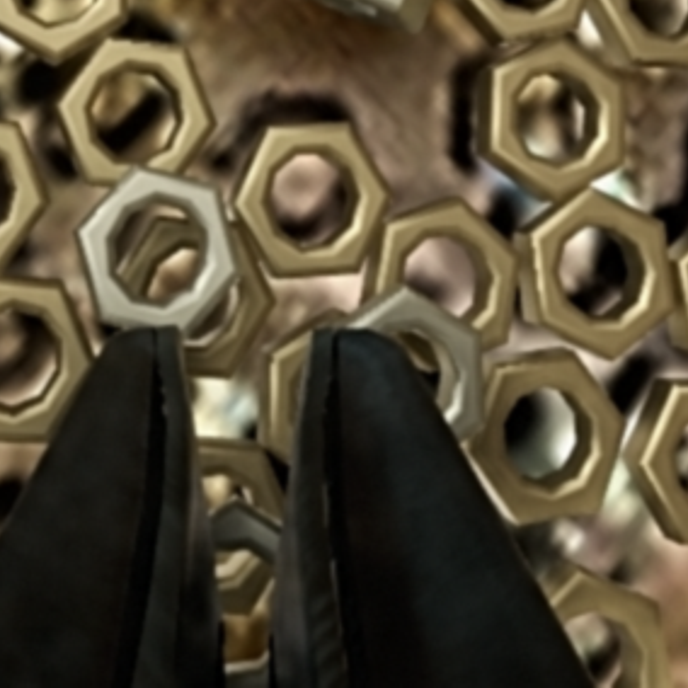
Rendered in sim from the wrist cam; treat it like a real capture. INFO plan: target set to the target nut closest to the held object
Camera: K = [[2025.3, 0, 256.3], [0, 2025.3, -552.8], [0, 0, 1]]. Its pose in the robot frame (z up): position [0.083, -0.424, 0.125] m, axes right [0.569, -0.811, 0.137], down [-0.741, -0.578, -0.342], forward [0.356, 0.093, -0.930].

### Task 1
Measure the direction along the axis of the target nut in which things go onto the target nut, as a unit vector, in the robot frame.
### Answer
[0.00, 0.00, -1.00]
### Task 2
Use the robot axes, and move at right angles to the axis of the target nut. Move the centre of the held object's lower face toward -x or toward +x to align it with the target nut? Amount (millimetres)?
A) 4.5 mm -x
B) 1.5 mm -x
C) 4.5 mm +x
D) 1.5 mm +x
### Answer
D
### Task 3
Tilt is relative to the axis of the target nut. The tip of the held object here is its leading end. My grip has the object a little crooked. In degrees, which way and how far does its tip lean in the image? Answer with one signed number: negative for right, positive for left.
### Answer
-8°
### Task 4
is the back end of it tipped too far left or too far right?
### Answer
left
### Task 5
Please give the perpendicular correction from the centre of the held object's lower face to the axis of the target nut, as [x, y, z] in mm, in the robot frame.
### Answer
[1.5, 0.9, 0.0]
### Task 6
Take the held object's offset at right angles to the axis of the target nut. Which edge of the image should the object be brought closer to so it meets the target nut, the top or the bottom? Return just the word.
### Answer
top
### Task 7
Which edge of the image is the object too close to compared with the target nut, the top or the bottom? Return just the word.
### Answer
bottom
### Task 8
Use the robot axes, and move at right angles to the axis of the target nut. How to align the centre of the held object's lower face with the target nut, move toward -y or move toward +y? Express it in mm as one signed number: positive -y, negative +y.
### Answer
-0.9
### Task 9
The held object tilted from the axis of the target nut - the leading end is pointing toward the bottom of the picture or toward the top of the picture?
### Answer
down
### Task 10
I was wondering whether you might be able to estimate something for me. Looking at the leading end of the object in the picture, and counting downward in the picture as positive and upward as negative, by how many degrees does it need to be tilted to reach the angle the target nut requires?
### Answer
-5°
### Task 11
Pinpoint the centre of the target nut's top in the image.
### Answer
(214, 528)
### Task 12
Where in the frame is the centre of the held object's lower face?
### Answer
(237, 603)
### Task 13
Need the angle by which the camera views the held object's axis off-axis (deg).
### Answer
5 deg
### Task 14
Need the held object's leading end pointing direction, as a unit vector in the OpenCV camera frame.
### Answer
[0.00, 0.43, 0.91]
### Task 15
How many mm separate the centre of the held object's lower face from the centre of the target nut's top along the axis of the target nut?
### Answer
Can't tell exactly from nearly end-on: about 0 to 13 mm. A look from the side would help.
